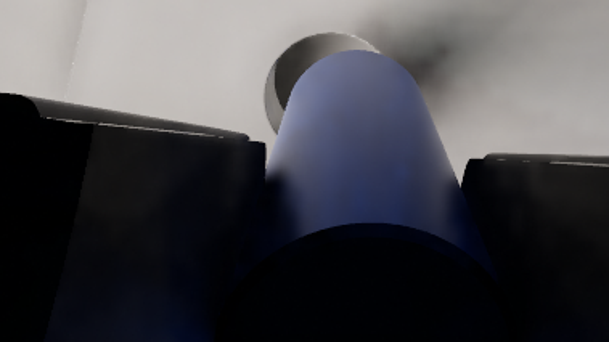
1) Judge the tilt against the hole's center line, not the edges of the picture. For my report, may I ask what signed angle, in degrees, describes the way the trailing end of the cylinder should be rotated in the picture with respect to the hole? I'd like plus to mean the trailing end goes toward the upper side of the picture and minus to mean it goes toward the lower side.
+2°
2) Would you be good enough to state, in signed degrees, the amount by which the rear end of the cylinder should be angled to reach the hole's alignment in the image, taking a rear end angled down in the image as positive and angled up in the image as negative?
-2°
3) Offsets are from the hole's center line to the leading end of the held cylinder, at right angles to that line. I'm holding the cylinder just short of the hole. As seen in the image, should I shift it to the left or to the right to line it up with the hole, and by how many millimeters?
To the left, 3 mm
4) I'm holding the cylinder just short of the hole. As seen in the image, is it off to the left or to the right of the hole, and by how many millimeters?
To the right, 3 mm
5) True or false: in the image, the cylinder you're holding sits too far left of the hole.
False
